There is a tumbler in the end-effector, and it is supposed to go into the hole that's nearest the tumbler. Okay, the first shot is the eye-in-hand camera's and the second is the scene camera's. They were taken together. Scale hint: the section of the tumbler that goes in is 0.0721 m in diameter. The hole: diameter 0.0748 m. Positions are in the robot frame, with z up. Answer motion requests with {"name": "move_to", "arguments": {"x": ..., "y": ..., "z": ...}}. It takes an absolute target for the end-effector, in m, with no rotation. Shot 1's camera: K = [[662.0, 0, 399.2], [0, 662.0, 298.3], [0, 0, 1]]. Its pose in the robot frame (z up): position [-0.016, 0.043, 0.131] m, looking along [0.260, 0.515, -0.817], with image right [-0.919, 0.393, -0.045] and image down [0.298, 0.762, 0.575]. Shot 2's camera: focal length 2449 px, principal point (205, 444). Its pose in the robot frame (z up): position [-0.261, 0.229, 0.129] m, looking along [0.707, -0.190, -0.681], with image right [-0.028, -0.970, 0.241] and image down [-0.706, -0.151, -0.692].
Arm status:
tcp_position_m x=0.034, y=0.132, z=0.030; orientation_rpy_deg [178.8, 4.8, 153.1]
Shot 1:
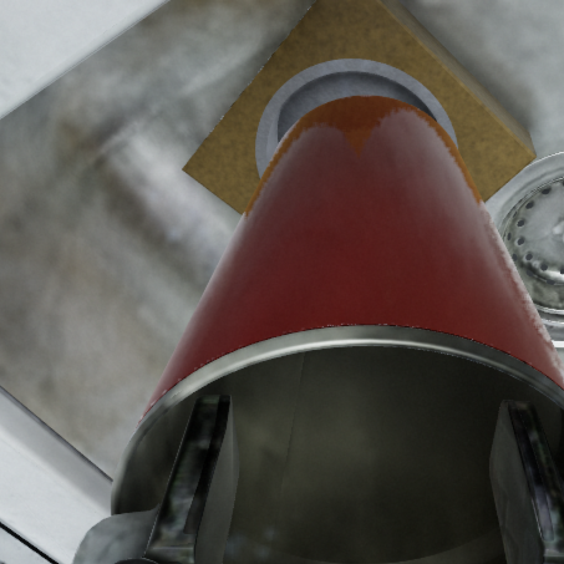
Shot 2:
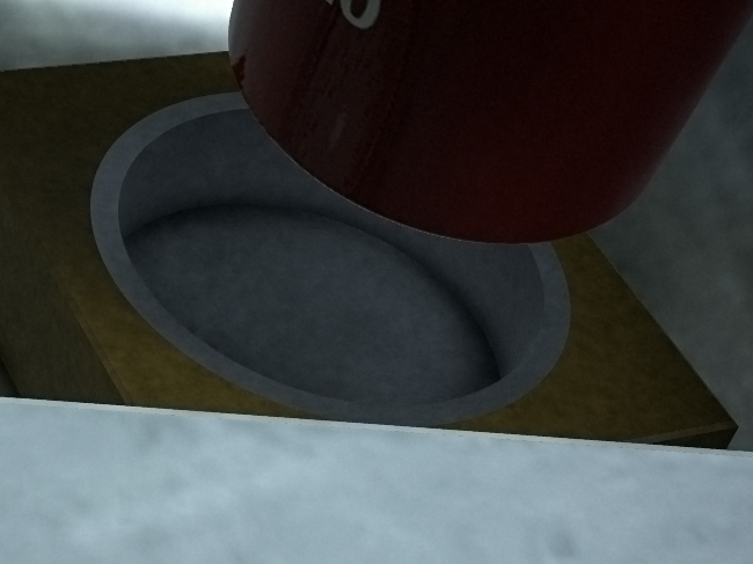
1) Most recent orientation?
[178.8, 4.8, 153.1]

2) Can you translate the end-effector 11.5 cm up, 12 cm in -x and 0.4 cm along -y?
{"name": "move_to", "arguments": {"x": -0.086, "y": 0.128, "z": 0.145}}
